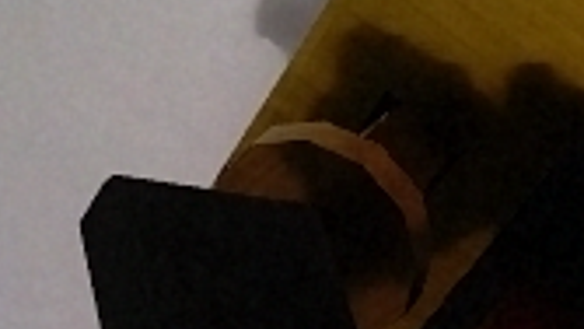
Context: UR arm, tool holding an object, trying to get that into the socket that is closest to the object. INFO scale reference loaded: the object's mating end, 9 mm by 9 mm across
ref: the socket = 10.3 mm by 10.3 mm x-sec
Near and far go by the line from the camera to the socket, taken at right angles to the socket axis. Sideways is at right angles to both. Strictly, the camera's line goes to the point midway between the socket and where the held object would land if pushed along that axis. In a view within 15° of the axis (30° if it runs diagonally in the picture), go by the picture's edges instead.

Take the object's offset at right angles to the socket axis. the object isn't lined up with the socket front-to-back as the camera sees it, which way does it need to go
back, away from the camera
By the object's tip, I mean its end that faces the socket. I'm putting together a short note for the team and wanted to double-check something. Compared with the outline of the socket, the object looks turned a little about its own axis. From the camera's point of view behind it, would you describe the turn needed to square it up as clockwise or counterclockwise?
Counterclockwise
